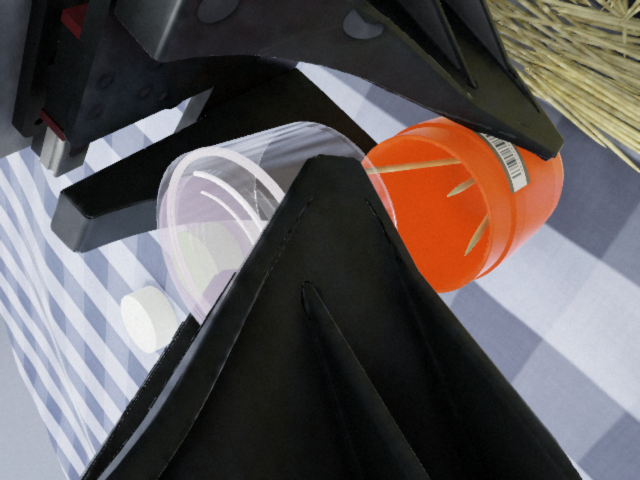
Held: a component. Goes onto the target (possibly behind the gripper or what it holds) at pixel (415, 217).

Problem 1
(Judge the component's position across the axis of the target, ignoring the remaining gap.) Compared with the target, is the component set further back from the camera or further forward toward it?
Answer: Further back

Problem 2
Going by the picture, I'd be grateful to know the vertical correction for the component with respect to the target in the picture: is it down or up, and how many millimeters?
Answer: Down, 11 mm

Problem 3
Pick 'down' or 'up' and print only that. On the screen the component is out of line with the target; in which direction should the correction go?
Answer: down

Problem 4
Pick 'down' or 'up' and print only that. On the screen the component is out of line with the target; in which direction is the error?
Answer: up
